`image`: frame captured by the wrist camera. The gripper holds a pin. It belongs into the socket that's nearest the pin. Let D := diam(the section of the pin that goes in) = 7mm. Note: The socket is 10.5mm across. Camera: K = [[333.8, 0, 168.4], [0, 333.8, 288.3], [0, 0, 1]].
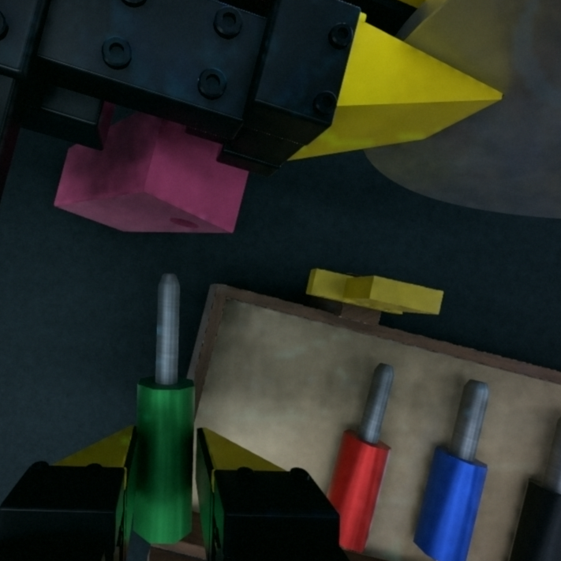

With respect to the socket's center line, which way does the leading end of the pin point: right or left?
left

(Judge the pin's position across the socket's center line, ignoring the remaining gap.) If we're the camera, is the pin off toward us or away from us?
toward us

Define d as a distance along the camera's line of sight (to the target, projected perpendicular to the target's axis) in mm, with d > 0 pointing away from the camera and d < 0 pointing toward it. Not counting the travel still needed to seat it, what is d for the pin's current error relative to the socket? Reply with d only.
-3
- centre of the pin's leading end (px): (169, 273)
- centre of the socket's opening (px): (183, 223)
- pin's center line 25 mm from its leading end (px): (167, 350)
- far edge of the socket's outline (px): (182, 226)
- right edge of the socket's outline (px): (198, 227)
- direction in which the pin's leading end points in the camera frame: [0.03, -1.00, 0.03]
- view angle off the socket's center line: 78 degrees

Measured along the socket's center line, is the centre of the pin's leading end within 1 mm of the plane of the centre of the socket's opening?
no
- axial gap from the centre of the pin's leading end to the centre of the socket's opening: 18 mm
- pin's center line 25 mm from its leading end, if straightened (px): (150, 348)
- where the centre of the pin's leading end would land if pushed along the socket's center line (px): (182, 221)
